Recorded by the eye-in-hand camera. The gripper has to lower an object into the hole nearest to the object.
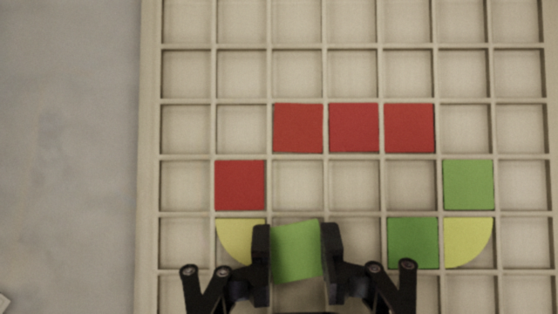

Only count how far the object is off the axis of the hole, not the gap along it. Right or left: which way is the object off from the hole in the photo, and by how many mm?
Left, 1.8 mm

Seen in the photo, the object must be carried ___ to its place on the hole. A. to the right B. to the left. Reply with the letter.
A

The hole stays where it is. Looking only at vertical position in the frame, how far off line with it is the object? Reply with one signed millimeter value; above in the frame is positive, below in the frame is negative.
-0.9 mm

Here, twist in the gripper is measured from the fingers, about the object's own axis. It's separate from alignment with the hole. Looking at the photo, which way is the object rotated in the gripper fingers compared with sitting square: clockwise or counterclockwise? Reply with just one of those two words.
counterclockwise

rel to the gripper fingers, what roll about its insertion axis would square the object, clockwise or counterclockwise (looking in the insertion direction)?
clockwise

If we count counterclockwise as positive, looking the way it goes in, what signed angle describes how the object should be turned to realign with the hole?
-11°
